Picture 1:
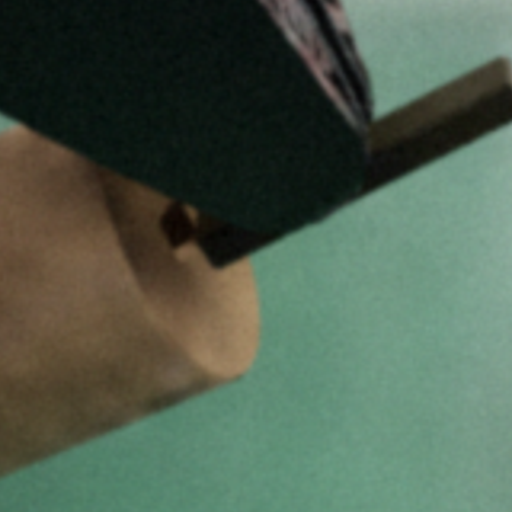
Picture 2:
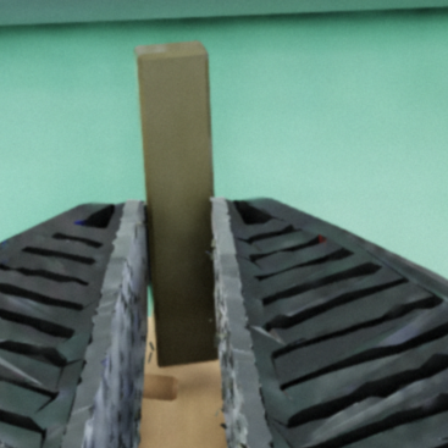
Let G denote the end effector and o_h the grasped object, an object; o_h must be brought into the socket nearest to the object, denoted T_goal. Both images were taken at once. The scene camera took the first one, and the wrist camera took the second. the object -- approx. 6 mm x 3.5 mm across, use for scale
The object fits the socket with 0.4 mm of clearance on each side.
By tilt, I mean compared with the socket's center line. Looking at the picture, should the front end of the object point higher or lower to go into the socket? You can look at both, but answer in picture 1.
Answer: higher

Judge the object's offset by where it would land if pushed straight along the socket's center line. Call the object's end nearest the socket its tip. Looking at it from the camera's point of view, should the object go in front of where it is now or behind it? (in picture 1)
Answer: behind

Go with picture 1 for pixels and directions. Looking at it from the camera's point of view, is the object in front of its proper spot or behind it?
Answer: front

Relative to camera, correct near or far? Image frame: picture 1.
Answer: Far

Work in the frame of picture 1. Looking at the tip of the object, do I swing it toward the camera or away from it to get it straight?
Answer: Away

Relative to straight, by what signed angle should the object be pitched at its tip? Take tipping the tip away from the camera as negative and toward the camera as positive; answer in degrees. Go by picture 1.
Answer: -8°

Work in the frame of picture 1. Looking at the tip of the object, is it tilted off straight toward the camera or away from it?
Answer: Toward

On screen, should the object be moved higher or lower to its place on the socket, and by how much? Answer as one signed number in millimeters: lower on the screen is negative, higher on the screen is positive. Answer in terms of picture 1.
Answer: +1.8 mm

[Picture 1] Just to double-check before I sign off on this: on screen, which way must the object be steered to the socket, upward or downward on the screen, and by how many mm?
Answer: Upward, 1.8 mm

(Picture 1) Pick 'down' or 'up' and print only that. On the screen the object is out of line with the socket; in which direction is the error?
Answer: down
